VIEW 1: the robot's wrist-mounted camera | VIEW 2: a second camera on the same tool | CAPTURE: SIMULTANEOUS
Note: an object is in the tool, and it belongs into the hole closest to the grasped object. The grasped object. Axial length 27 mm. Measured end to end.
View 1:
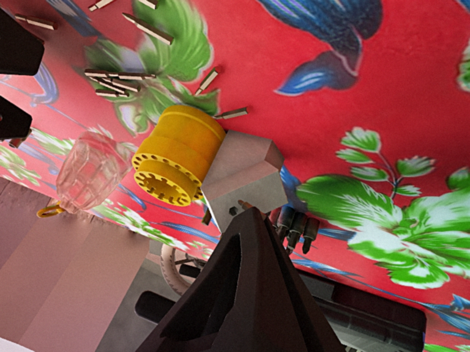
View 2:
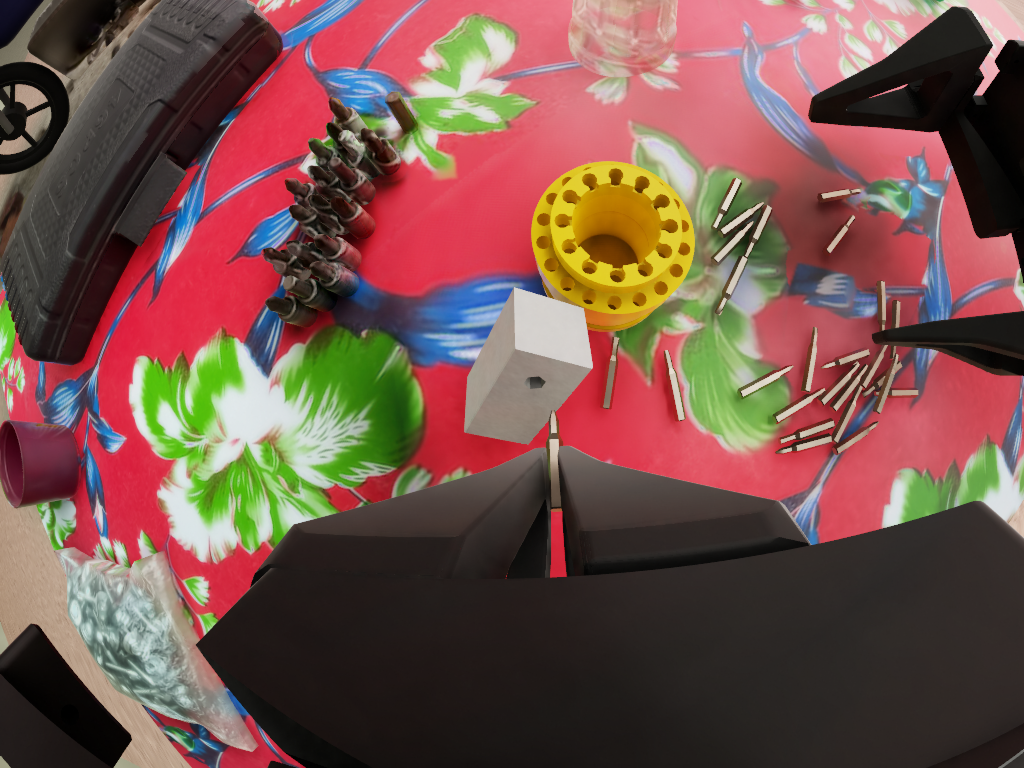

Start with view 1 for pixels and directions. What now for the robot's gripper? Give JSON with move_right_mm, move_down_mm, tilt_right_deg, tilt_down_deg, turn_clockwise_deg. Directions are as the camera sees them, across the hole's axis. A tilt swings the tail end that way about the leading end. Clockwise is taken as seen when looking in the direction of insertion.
{"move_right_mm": -1.4, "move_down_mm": 7.7, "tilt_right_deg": -6, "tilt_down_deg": 4, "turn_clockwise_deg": 0}
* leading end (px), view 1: (238, 200)
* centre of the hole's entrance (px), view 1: (233, 211)
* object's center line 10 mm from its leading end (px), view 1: (246, 206)
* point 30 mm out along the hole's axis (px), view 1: (251, 237)
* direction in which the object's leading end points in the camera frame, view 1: [-0.39, -0.21, 0.90]
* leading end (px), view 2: (553, 410)
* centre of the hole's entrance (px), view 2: (534, 382)
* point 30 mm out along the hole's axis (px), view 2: (539, 489)
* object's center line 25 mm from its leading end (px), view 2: (556, 502)
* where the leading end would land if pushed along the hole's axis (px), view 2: (552, 396)
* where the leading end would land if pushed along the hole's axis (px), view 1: (235, 197)

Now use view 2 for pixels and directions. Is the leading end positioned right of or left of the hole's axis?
right

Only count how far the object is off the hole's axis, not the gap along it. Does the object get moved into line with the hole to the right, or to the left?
left
